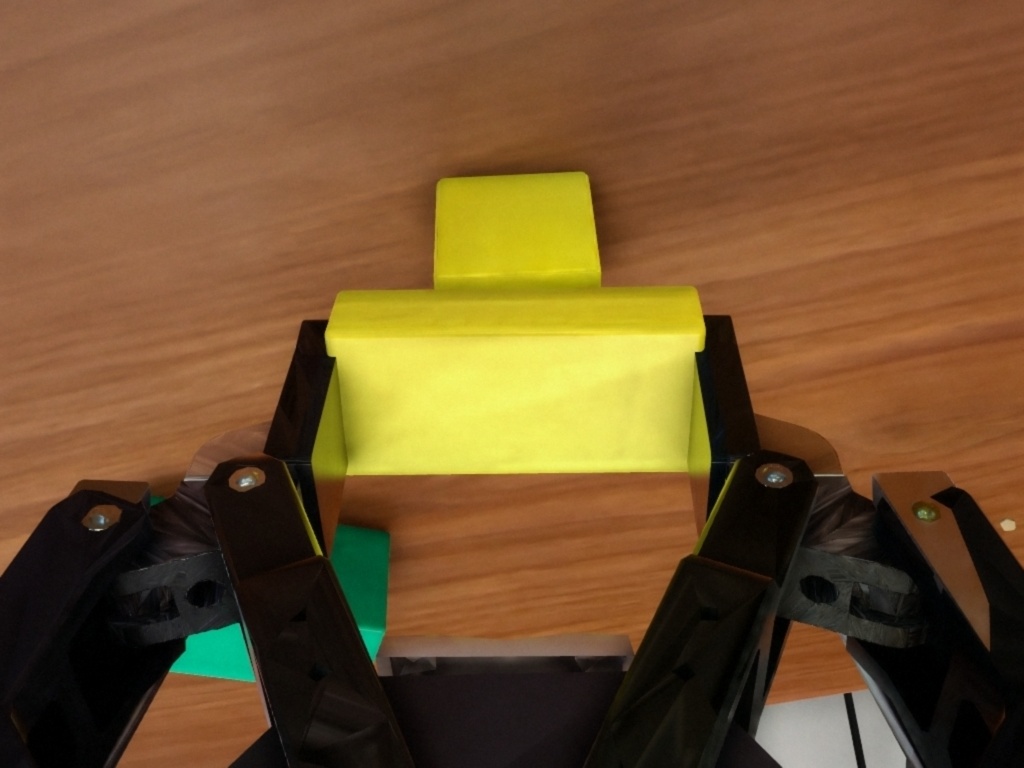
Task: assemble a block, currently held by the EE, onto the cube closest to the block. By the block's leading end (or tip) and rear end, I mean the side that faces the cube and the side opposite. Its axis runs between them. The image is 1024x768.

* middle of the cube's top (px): (517, 336)
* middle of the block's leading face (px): (518, 358)
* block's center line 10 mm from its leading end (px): (517, 390)
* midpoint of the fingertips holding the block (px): (518, 348)
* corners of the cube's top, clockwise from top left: (427, 275), (601, 267), (598, 391), (441, 398)
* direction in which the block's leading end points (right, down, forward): [0.02, -0.54, 0.84]
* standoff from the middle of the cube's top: 5.9 mm
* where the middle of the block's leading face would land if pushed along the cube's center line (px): (516, 336)
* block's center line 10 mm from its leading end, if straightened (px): (520, 399)
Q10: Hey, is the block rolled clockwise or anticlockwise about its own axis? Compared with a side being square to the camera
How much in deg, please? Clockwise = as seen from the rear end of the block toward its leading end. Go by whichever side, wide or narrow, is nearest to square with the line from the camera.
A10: anticlockwise, 3°
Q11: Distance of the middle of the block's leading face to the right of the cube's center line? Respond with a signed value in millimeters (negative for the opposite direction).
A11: -0.2
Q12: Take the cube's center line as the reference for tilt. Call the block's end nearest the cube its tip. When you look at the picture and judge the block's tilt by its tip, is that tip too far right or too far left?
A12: The tip is too far right.
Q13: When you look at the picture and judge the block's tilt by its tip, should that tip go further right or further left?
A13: The tip should go further left.
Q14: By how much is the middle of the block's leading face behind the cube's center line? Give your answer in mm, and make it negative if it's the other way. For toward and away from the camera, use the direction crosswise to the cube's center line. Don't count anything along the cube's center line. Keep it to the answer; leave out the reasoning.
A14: 0.1
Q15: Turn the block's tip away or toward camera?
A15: toward
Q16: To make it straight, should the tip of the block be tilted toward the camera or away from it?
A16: The tip should be tilted 11° toward the camera.
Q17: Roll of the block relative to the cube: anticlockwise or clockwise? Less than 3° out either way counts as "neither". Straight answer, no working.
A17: neither
